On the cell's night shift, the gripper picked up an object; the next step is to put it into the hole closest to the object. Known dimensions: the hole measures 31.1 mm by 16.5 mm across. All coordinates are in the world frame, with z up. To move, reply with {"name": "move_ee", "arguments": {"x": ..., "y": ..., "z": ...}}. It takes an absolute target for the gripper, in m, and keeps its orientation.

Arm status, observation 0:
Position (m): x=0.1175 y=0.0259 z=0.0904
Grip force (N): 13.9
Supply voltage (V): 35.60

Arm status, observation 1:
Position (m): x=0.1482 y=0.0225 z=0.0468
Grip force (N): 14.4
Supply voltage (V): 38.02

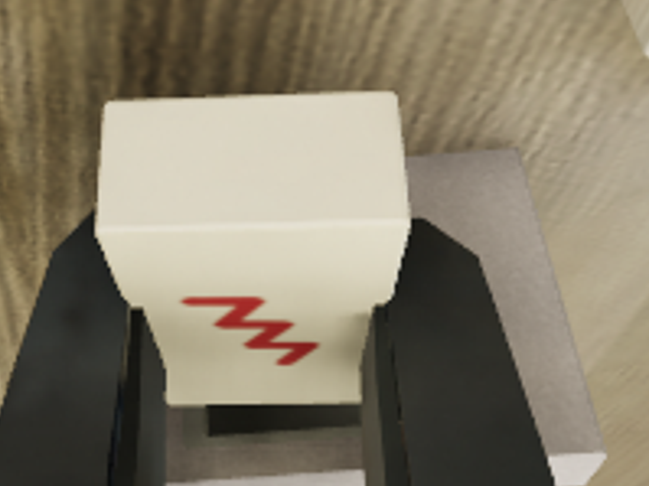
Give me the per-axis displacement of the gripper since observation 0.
x=0.0307 y=-0.0034 z=-0.0436
